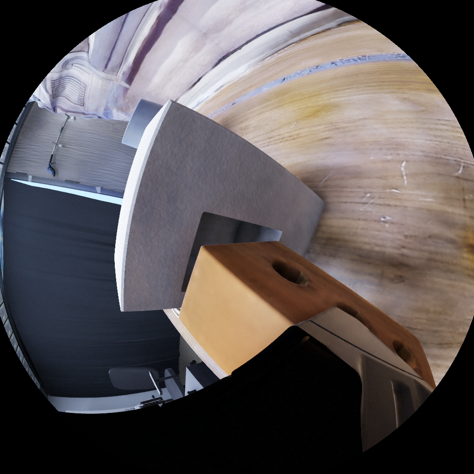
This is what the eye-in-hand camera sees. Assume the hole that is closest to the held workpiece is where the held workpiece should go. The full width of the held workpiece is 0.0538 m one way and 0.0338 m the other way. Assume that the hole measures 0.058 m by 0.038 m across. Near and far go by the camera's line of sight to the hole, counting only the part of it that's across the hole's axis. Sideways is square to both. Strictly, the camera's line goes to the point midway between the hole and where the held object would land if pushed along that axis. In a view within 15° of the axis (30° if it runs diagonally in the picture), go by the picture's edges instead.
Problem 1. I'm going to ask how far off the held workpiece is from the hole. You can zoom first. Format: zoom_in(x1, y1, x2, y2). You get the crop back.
zoom_in(90, 120, 330, 360)
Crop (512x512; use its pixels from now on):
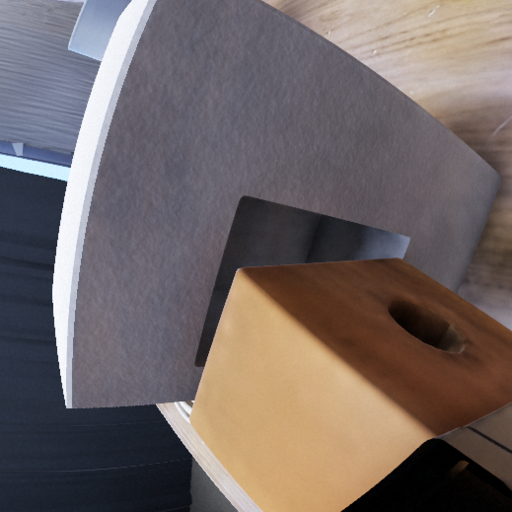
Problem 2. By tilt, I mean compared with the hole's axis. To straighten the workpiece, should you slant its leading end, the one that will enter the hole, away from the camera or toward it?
away
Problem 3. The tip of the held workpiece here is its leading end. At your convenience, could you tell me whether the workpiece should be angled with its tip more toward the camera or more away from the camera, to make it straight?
Away
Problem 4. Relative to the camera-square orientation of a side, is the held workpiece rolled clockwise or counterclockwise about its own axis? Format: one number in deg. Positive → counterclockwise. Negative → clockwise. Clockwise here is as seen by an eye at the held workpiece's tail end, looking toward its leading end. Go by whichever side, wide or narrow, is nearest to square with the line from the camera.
33
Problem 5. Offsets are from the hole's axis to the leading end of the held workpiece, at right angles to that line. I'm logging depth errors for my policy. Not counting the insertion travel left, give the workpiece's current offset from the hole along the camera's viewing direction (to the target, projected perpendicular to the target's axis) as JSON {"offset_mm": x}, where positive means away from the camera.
{"offset_mm": -7}
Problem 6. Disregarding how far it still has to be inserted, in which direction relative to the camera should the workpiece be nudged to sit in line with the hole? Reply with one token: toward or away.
away
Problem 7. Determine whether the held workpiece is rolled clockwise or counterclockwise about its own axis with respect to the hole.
counterclockwise
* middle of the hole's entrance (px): (319, 293)
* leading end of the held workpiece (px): (308, 328)
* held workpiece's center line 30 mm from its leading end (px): (419, 420)
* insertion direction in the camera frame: [-0.61, -0.36, 0.70]
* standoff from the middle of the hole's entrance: 9 mm
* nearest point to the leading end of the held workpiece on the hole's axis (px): (344, 311)
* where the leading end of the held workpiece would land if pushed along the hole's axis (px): (283, 307)
